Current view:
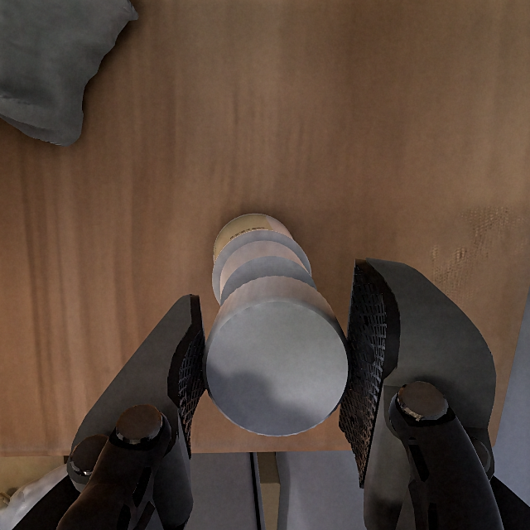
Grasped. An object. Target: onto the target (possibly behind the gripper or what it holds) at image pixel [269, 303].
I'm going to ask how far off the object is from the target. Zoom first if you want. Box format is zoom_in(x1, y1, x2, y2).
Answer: zoom_in(160, 200, 400, 440)
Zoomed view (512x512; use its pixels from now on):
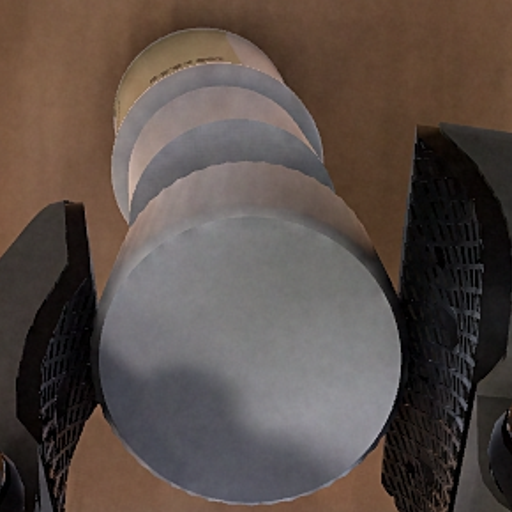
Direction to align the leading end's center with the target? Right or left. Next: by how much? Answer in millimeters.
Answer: Right, 1.2 mm
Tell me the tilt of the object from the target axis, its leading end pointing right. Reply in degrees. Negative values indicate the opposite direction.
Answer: 5
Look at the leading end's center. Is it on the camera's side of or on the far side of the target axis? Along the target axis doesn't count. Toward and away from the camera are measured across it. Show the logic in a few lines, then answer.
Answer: Leading end at [246, 292], target at [234, 220]
Gap along the axis ≈ 17.0 mm
Pushed straight on, it lands at [233, 245]
Its miss has a component of 23.4 px away from the camera
Scale that way ≈ 6.1 px/mm
Offset = 23.4 / 6.1 = 3.8 mm
Answer: Far side
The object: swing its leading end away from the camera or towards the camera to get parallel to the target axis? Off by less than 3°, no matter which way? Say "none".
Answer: Towards
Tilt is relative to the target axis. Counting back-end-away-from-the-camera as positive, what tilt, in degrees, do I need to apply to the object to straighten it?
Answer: 7 degrees
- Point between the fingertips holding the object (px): [245, 216]
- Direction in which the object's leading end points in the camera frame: [0.01, -0.18, 0.98]
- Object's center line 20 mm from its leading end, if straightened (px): [267, 364]
